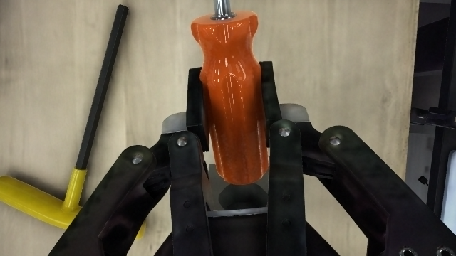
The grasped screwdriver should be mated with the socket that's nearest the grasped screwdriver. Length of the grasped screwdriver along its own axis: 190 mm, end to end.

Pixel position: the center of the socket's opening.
[243, 198]
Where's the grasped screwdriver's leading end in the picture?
[243, 171]
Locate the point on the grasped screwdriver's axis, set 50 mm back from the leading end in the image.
[232, 91]
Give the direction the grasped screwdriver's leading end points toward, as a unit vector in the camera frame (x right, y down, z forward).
[0.12, 0.86, 0.50]
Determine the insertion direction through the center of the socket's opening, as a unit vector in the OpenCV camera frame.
[0.03, 0.87, 0.49]
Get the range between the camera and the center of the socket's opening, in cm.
19.3 cm
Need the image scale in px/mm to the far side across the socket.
1.1
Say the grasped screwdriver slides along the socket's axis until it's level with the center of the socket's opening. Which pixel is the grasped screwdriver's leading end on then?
[243, 198]
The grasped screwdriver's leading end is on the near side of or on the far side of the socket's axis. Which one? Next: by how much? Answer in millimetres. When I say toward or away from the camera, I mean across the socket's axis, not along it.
0.0 mm
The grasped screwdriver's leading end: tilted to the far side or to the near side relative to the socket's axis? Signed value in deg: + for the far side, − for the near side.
1
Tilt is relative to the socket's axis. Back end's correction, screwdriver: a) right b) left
a
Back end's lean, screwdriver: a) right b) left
b
